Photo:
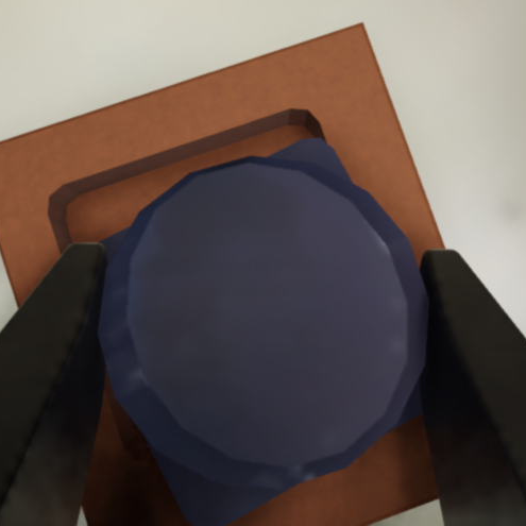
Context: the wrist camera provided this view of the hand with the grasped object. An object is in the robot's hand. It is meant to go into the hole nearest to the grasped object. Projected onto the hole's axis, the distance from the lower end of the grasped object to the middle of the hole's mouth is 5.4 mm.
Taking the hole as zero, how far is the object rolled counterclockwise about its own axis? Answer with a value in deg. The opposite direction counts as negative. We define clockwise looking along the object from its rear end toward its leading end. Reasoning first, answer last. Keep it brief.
Across its leading end, its midline runs from (194, 197) to (333, 461)
Matched to the hole, that would run from (214, 188) to (312, 471)
So it's rolled about 9° counterclockwise
So: 9
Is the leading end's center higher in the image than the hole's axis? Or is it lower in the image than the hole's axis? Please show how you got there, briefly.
Leading end at (262, 326), hole at (223, 281)
Gap along the axis ≈ 5.4 mm
Pushed straight in, it lands at (262, 325)
Its miss has a component of 44.2 px down in the image
Scale that way ≈ 6.65 px/mm
Offset = 44.2 / 6.65 = 6.6 mm
So: Lower
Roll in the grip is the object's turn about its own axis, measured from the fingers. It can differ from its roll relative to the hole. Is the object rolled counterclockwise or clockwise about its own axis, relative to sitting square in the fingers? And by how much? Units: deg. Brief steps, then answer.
Across its leading end, its midline runs from (194, 197) to (333, 461)
Square in the fingers, that would run from (264, 181) to (260, 480)
So it's rolled about 29° counterclockwise
So: Counterclockwise, 29°
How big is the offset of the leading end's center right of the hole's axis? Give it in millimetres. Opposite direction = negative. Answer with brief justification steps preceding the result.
Leading end at (262, 326), hole at (223, 281)
Gap along the axis ≈ 5.4 mm
Pushed straight in, it lands at (262, 325)
Its miss has a component of 38.8 px right
Scale that way ≈ 6.63 px/mm
Offset = 38.8 / 6.63 = 5.9 mm
So: 5.9
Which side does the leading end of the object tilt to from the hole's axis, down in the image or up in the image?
Down
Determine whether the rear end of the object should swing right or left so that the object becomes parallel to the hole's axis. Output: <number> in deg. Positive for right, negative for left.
-1
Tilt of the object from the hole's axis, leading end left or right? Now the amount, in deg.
Left, 1°
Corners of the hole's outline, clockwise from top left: (40, 192), (312, 101), (407, 370), (131, 470)
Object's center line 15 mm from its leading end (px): (265, 319)
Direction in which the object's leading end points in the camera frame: [-0.07, 0.18, 0.98]
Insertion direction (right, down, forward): [-0.04, 0.10, 0.99]
